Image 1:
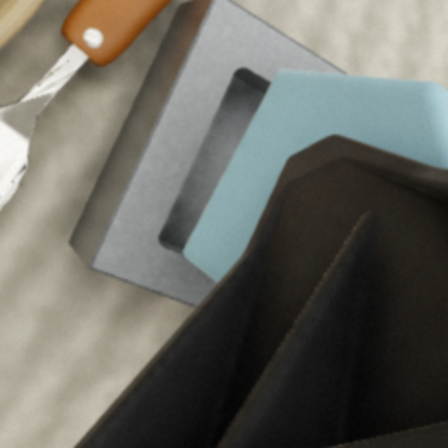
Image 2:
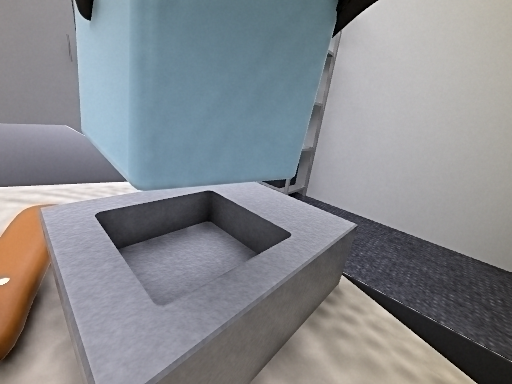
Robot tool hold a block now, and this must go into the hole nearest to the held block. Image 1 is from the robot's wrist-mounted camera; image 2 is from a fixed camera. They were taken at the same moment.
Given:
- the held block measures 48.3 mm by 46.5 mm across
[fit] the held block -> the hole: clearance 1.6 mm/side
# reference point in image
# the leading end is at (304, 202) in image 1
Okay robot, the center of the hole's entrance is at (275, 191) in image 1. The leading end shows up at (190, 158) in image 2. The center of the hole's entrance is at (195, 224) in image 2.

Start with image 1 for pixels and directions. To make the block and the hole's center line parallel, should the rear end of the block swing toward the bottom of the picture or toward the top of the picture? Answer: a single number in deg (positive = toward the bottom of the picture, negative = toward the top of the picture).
-3
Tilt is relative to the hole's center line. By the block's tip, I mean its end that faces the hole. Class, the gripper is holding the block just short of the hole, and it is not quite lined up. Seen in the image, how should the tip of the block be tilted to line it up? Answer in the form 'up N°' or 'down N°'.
down 3°
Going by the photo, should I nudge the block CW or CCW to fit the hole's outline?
Nudge it 3° CCW.
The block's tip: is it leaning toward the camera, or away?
toward
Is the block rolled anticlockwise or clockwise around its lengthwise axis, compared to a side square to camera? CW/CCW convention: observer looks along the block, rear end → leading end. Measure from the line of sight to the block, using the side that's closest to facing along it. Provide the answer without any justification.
clockwise
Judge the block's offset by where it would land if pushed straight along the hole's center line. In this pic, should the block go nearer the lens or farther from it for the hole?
Farther
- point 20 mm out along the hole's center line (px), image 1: (308, 202)
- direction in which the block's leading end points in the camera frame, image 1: [-0.49, -0.23, 0.84]
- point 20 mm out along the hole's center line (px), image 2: (197, 170)
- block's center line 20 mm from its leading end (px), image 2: (197, 87)
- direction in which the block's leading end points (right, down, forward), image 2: [-0.20, 0.93, 0.32]
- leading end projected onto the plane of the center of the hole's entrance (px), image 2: (188, 227)
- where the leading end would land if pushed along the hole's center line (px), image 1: (264, 189)
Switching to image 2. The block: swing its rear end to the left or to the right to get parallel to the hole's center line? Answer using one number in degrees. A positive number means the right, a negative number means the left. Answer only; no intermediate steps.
-4
